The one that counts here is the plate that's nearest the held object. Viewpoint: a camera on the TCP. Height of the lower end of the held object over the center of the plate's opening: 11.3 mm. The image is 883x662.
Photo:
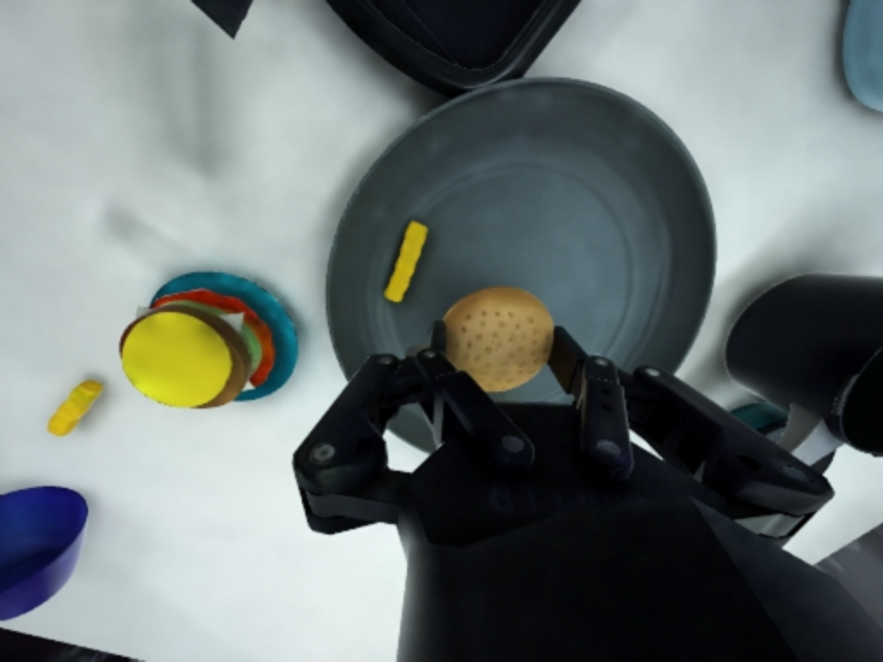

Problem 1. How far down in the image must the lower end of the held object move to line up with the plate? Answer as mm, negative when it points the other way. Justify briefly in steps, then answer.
Leading end at (494, 337), plate at (526, 318)
Gap along the axis ≈ 11.3 mm
Pushed straight in, it lands at (489, 331)
Its miss has a component of 12.0 px down in the image
Scale that way ≈ 1.46 px/mm
Offset = 12.0 / 1.46 = 8.2 mm
Answer: -8.2

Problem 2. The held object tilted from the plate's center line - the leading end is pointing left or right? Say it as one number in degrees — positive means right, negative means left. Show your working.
Leading end at (494, 337)
20 mm back along its center line: (500, 355)
If it were straight, that would be at (503, 351)
The difference has a component of 2.9 px left
At about 1.79 px/mm, that's 2.9 / 1.79 = 1.6 mm
Its rear end leans asin(1.6 / 20) = 5° that way, so its leading end points right
Answer: 5

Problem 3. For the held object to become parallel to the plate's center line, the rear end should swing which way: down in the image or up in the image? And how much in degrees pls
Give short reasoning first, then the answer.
Leading end at (494, 337)
20 mm back along its center line: (500, 355)
If it were straight, that would be at (503, 351)
The difference has a component of 3.9 px down in the image
At about 1.67 px/mm, that's 3.9 / 1.67 = 2.3 mm
Its rear end leans asin(2.3 / 20) = 7° that way, so its leading end points up in the image
Answer: up, 7°
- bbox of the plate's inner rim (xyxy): [330, 83, 713, 464]
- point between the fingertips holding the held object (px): (494, 334)
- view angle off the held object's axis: 30°
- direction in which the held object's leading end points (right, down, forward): [0.00, -0.45, 0.89]
